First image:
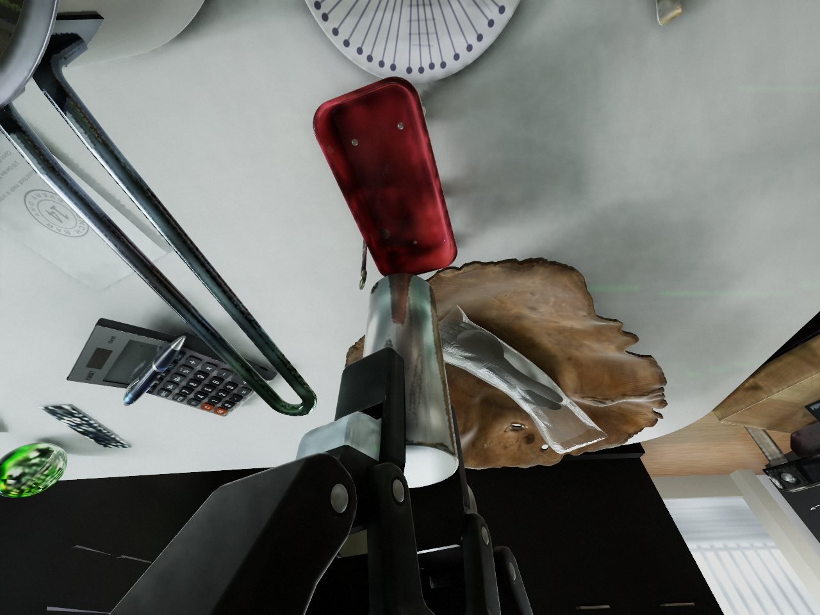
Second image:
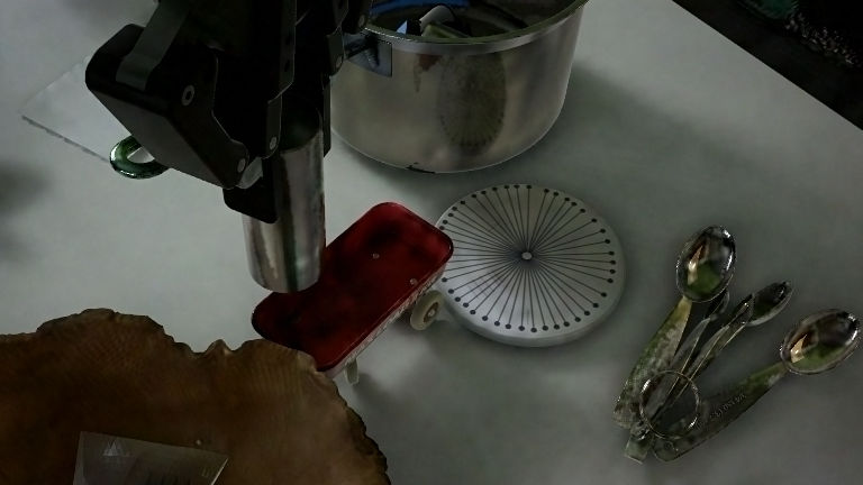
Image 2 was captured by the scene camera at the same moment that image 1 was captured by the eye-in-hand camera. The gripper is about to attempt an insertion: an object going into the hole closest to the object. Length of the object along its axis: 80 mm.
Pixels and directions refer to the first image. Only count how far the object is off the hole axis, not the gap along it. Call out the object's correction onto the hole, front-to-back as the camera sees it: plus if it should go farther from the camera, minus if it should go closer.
-33.3 mm
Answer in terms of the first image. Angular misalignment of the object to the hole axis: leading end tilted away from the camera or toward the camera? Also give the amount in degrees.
away, 2°
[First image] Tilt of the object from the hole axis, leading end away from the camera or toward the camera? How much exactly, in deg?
away, 2°
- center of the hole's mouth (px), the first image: (395, 200)
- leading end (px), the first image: (401, 299)
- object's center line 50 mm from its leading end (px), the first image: (403, 384)
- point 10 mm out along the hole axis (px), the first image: (395, 209)
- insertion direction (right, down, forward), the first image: [-0.02, -0.68, 0.73]
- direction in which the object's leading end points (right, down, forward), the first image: [-0.03, -0.66, 0.75]
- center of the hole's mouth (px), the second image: (355, 279)
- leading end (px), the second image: (287, 262)
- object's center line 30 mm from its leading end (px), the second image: (283, 214)
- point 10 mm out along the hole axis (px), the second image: (355, 266)
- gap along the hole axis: 38.1 mm
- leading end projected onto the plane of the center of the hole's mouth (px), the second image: (293, 315)
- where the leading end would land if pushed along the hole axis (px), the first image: (401, 255)
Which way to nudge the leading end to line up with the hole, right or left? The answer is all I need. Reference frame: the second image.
right
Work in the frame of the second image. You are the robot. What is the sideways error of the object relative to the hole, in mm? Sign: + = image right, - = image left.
-29.0 mm
